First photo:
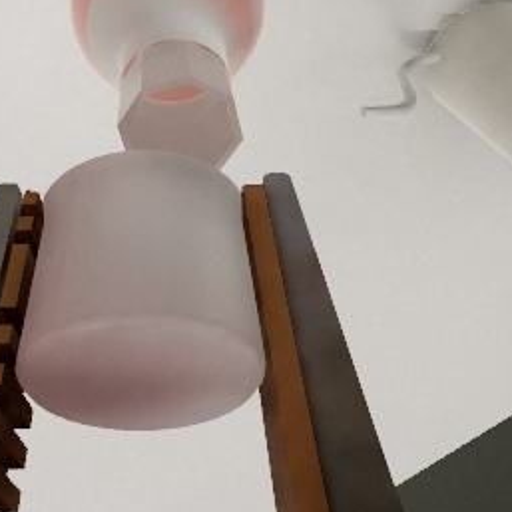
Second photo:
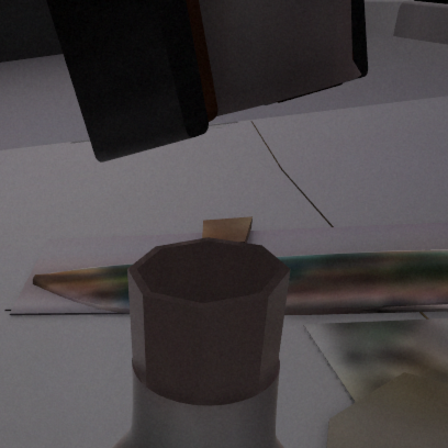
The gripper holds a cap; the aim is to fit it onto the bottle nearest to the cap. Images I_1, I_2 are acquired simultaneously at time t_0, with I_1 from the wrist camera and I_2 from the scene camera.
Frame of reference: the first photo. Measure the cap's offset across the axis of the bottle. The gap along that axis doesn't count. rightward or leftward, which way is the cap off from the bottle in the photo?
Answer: leftward
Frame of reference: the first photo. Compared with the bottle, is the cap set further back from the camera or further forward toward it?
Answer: Further back
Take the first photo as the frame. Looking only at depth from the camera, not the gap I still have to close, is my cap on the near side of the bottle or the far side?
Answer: It's on the far side.
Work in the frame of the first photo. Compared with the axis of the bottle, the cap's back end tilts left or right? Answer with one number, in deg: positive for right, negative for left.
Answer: -1
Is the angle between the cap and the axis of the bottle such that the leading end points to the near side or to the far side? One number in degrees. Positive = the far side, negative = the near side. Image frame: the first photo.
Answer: -12
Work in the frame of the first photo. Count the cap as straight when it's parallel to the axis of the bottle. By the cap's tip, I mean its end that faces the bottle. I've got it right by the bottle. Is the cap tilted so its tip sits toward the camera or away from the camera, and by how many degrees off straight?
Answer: Tip toward the camera, 12°
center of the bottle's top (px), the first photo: (180, 132)
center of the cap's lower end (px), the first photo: (144, 221)
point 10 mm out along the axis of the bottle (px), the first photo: (184, 163)
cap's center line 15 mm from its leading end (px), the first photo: (142, 321)
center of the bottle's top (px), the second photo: (206, 268)
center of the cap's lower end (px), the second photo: (233, 105)
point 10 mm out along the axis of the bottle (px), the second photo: (208, 206)
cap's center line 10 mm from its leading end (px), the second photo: (224, 25)
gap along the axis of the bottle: 22.2 mm
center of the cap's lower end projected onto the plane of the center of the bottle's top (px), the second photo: (225, 250)
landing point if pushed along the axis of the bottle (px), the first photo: (144, 141)
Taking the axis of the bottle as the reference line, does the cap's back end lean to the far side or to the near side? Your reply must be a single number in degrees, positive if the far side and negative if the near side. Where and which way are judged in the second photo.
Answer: 8
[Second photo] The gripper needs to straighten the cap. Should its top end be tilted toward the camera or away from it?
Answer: toward
